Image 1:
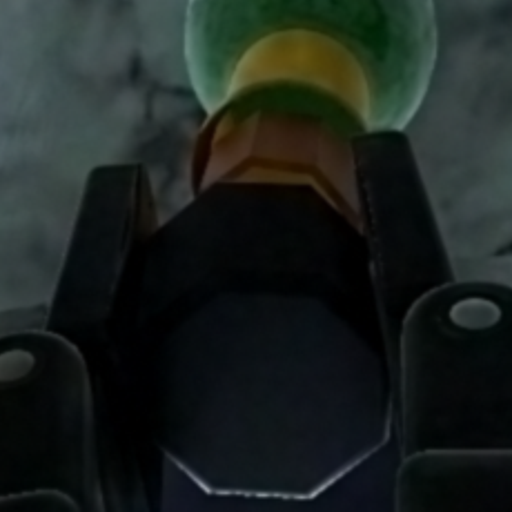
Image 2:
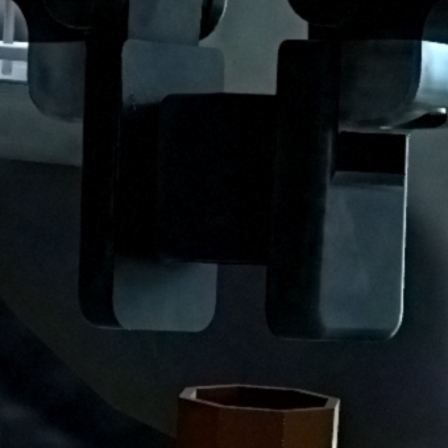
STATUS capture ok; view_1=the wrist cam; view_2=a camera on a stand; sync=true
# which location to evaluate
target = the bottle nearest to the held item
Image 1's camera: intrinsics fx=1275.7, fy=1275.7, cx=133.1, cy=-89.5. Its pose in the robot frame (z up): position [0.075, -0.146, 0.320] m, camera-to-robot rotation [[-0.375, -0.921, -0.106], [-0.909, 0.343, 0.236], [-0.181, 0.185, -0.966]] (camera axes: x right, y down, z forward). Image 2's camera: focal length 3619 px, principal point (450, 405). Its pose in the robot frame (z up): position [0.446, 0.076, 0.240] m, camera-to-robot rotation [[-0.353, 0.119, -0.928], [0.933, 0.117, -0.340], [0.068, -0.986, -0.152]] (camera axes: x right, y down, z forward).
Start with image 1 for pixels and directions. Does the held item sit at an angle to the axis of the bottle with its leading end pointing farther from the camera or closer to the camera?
closer

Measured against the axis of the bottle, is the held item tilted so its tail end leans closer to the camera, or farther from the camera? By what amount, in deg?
farther, 3°

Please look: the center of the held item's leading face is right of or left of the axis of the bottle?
left

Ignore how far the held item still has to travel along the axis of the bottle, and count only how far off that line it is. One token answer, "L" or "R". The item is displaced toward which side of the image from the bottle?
L

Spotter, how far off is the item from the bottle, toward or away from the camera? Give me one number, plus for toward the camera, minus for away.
+3 mm

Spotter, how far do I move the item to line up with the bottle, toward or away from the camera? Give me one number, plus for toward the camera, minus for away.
-3 mm
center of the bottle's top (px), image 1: (275, 235)
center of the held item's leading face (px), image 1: (259, 276)
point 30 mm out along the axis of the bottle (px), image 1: (253, 359)
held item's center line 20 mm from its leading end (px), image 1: (263, 385)
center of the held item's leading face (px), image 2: (252, 264)
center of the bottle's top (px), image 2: (259, 397)
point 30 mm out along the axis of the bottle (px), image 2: (273, 170)
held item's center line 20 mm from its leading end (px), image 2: (259, 110)
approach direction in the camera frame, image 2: [-0.07, 0.99, 0.15]
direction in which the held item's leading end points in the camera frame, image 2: [-0.04, 1.00, 0.02]
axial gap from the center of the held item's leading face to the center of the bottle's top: 18 mm
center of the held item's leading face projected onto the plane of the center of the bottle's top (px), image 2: (244, 399)
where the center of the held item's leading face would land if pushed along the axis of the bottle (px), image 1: (271, 211)
